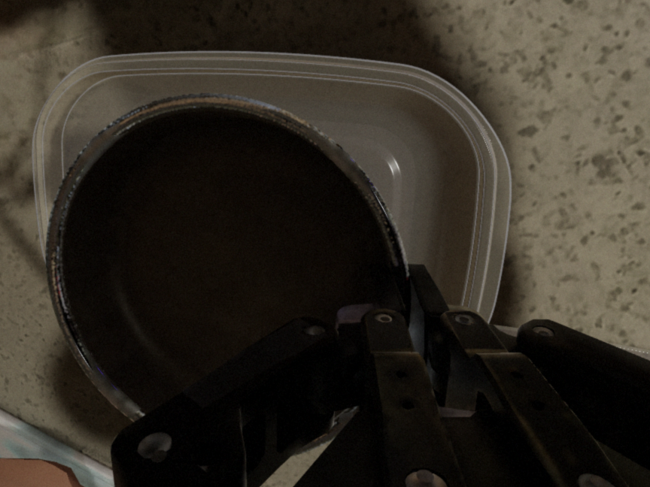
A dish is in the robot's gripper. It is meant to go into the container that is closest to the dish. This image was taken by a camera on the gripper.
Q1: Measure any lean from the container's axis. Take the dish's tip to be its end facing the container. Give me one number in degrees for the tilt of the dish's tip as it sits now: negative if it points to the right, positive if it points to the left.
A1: +3°

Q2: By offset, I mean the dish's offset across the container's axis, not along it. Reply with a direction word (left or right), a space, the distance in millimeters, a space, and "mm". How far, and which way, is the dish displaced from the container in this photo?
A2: right 19.4 mm

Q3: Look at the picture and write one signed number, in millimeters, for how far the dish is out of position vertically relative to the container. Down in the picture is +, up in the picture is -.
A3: +5.7 mm
